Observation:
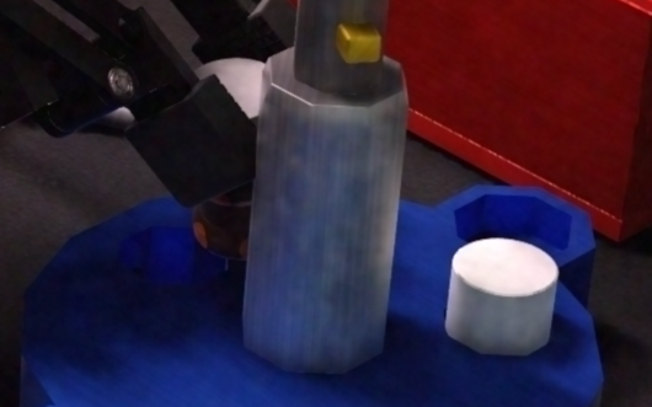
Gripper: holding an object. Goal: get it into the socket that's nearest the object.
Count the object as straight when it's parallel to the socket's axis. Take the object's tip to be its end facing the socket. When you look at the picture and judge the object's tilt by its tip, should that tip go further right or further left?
The tip should go further left.

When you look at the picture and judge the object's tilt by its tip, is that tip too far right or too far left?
The tip is too far right.

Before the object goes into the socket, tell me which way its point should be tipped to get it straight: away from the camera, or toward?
Toward

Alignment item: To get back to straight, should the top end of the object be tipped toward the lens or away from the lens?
The top end should be tipped 7° away from the lens.

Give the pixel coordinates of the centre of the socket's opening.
[174, 255]

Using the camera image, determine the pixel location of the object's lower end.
[246, 231]

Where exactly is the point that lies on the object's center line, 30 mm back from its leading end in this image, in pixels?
[231, 93]

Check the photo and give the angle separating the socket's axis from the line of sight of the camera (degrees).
58 degrees

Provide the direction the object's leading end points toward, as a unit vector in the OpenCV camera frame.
[0.07, 0.76, 0.65]

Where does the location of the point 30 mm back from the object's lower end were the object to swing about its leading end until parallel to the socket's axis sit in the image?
[257, 81]

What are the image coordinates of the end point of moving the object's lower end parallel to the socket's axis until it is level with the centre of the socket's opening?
[243, 259]

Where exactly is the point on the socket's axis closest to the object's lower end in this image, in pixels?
[176, 227]
